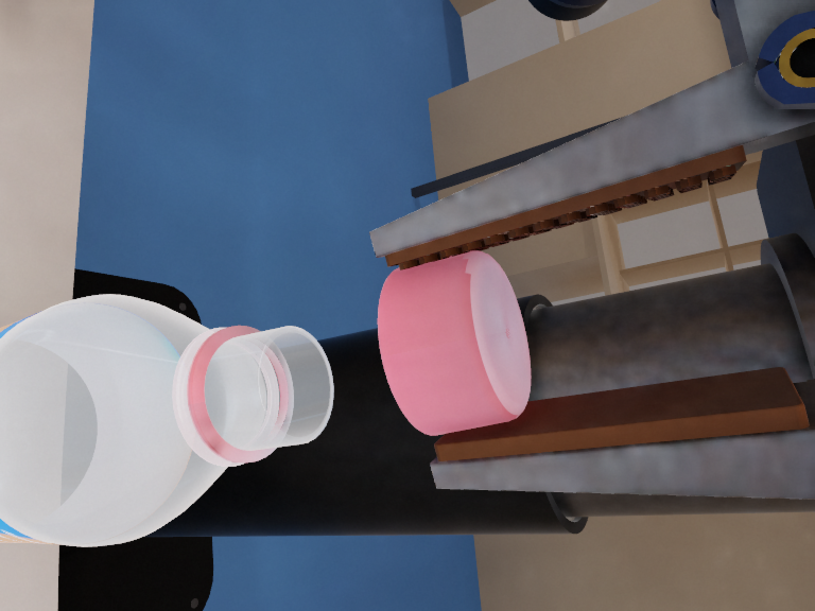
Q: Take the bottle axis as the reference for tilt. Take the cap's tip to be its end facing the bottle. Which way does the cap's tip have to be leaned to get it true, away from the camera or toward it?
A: Away

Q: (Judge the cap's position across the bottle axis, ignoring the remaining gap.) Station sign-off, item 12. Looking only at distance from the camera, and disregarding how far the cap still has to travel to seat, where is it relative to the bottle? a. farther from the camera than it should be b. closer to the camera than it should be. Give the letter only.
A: b

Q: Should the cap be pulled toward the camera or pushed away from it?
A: pushed

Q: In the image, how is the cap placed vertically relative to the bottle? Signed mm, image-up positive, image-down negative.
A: +2.5 mm

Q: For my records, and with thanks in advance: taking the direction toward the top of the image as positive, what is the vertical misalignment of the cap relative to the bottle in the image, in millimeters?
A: +2.5 mm

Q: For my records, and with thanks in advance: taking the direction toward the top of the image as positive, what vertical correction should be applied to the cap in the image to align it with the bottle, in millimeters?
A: -2.5 mm
